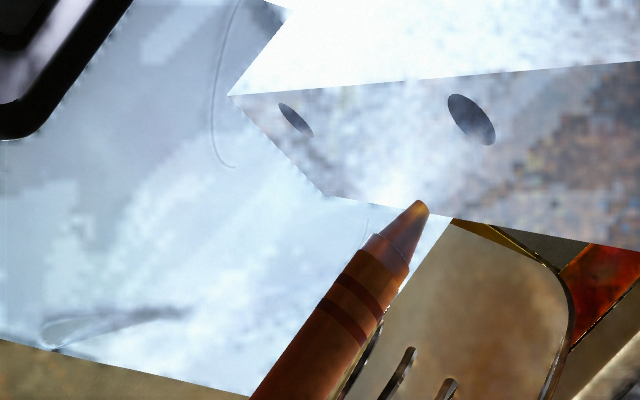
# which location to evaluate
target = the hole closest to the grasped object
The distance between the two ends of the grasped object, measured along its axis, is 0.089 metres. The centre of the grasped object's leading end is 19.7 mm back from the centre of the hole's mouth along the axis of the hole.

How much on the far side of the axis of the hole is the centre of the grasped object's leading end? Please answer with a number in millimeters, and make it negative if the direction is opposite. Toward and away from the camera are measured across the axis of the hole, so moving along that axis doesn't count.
0.1
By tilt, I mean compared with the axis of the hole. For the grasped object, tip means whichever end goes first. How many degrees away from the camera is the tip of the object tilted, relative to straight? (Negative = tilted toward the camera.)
5°
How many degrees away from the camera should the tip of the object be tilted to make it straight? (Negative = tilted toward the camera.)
-5°
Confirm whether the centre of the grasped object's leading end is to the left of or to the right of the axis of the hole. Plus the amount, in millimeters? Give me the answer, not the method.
Right, 0.6 mm
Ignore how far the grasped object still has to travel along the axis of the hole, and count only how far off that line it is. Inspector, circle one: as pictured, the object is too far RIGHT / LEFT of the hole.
Right
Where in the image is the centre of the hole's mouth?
(471, 120)
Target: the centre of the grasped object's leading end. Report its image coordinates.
(423, 206)
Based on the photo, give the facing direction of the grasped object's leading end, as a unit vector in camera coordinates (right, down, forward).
[0.58, -0.73, 0.36]
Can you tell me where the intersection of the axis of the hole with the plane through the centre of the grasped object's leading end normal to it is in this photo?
(420, 204)
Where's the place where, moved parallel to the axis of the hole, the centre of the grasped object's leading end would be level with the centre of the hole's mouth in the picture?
(474, 122)
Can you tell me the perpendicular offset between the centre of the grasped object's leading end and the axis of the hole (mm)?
0.6 mm
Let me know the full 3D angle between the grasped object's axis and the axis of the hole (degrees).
6°
